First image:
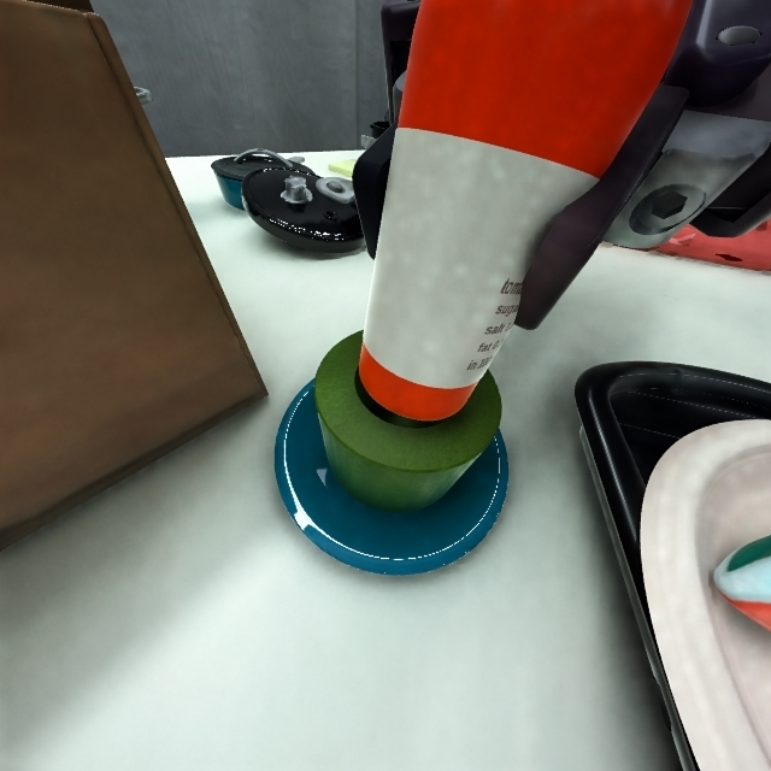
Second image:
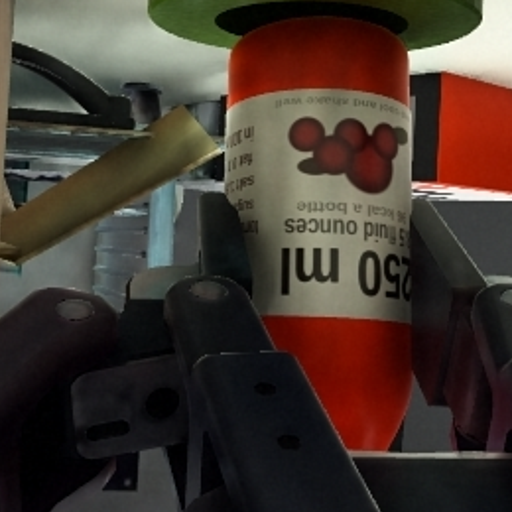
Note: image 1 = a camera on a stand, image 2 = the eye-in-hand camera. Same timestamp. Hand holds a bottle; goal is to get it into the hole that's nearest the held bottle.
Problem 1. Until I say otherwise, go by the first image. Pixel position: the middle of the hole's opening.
(409, 380)
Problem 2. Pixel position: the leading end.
(411, 383)
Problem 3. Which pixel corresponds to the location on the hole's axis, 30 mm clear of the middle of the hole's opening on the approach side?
(429, 298)
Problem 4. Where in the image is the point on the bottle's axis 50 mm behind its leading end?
(485, 179)
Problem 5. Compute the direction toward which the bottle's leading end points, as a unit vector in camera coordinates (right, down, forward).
[-0.20, 0.72, 0.66]
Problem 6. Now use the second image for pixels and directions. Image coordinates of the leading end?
(317, 44)
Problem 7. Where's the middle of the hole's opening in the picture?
(310, 25)
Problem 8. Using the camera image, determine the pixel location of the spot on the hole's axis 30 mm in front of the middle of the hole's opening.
(301, 184)
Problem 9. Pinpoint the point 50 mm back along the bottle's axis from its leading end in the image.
(315, 306)
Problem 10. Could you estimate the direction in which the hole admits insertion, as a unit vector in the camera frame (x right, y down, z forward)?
[0.06, -1.00, 0.03]
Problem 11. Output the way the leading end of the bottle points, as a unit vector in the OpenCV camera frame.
[0.04, -0.98, 0.20]
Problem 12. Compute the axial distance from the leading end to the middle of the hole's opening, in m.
0.0029 m
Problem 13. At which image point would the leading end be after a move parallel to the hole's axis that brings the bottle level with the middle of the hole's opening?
(318, 29)
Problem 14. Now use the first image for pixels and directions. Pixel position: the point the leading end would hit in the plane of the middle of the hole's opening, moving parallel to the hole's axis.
(409, 389)
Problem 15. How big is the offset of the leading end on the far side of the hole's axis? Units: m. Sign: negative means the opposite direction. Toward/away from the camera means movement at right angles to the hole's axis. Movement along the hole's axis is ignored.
-0.0037
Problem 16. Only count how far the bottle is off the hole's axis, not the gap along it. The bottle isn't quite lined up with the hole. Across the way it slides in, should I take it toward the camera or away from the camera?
away
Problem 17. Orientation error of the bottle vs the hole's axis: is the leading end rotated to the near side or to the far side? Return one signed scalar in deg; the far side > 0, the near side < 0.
-9
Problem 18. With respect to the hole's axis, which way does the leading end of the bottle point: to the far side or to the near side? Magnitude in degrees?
near side, 9 degrees
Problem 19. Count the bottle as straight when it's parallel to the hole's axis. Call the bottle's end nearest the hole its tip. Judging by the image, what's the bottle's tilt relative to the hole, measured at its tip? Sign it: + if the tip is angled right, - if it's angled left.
-4°
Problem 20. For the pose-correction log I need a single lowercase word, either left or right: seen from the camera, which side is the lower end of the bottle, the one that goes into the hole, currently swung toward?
left
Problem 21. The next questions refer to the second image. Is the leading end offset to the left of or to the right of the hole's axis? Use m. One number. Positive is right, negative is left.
0.0016
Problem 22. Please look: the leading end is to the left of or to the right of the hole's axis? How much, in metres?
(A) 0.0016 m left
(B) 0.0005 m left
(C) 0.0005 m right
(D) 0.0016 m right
D
